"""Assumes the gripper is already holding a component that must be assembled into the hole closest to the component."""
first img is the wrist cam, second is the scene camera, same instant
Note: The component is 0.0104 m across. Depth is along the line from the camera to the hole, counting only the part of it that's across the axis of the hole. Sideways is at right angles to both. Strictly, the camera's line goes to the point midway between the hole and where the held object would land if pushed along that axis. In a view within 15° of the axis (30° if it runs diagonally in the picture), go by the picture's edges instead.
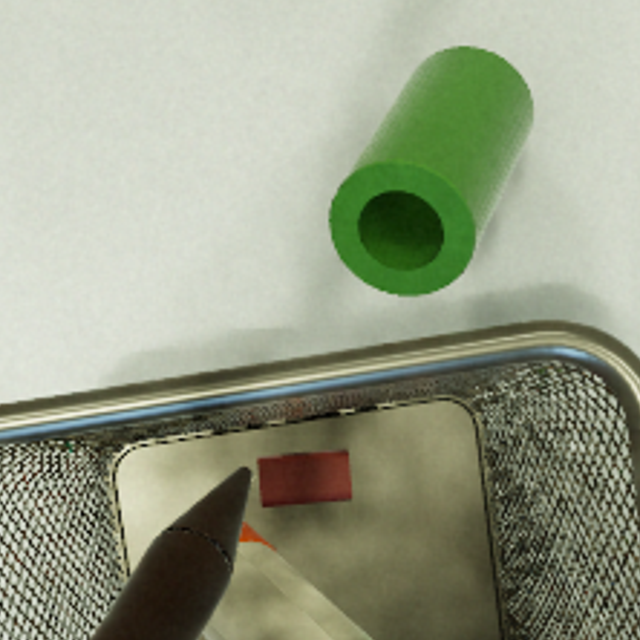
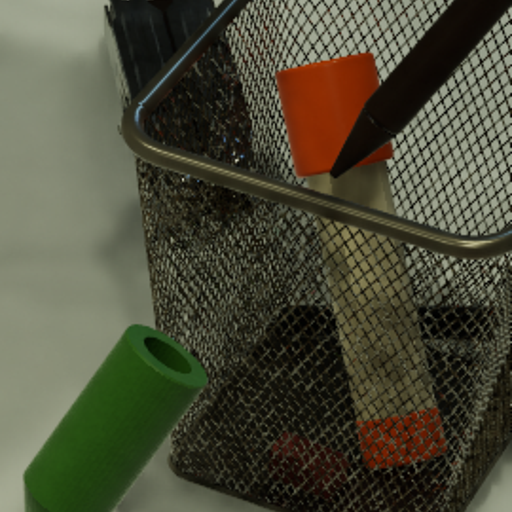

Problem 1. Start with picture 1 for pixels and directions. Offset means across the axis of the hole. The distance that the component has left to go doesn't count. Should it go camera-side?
Yes.
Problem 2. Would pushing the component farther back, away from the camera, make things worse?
Yes
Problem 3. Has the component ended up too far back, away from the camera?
Yes
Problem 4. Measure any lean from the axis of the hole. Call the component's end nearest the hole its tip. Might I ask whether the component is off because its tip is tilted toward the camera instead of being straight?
Yes
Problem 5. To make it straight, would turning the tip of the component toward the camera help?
No
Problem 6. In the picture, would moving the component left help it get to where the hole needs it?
No
